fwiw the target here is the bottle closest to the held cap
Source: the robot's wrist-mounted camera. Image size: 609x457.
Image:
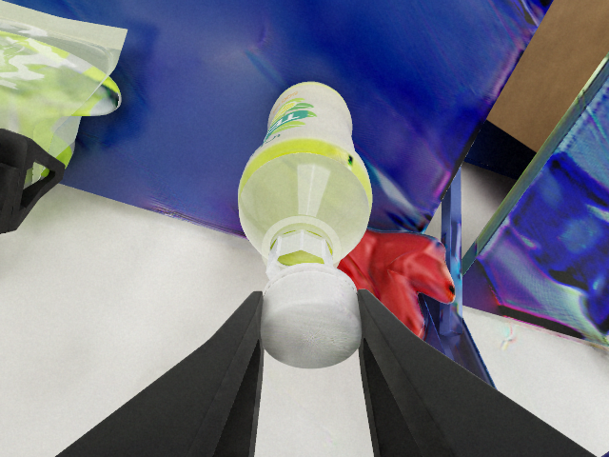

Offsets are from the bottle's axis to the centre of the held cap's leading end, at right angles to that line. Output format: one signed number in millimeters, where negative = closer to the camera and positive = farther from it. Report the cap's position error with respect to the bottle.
-2.0
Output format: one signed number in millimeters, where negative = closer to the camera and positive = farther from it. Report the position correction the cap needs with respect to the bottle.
2.0
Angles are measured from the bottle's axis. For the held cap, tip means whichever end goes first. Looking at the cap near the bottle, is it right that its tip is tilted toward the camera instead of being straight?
Yes
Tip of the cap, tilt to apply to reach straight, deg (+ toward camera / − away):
-3°
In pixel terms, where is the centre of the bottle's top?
(300, 274)
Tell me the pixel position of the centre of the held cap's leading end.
(310, 299)
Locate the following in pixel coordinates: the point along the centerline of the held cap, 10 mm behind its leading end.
(310, 323)
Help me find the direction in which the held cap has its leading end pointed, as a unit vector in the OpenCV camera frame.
[0.01, -0.56, 0.83]
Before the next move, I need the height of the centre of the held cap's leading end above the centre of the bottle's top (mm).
15.4
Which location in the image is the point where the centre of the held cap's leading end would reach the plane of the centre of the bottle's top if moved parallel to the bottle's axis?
(310, 270)
